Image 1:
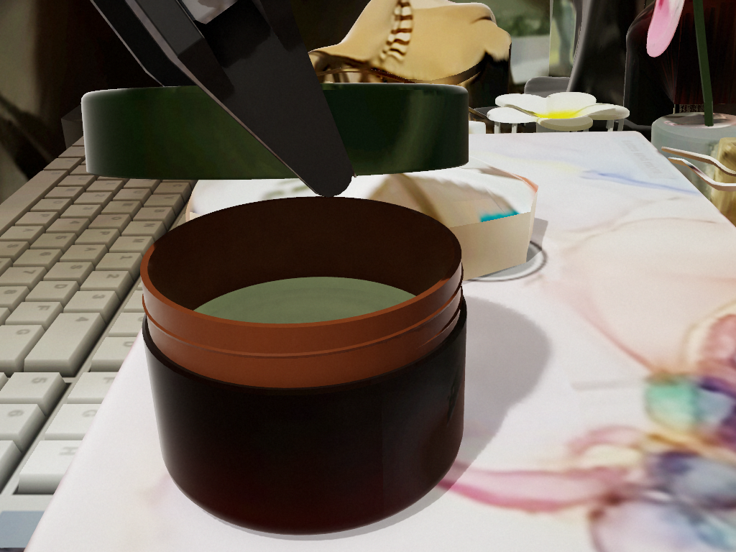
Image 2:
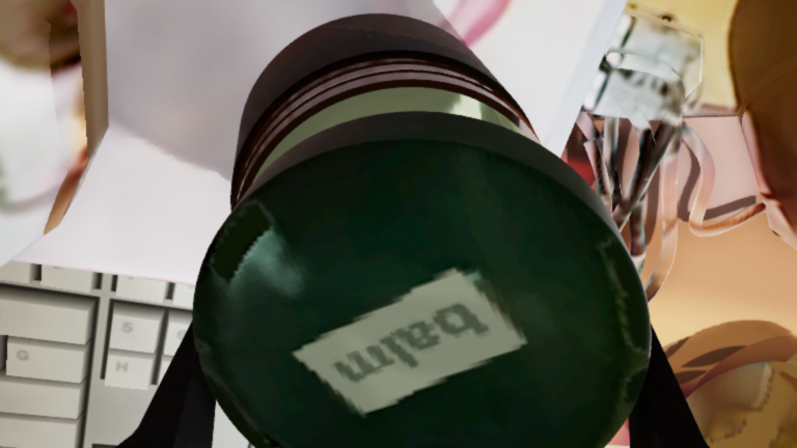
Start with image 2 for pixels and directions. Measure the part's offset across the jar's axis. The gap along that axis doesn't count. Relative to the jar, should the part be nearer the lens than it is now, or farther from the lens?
Nearer
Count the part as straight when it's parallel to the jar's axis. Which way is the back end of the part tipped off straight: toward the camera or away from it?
The back end is tipped toward the camera.
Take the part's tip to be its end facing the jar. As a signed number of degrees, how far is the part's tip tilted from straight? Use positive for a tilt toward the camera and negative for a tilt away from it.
-8°
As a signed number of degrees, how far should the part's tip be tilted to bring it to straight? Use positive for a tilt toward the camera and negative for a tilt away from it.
+8°
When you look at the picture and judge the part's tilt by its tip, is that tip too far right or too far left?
The tip is too far right.
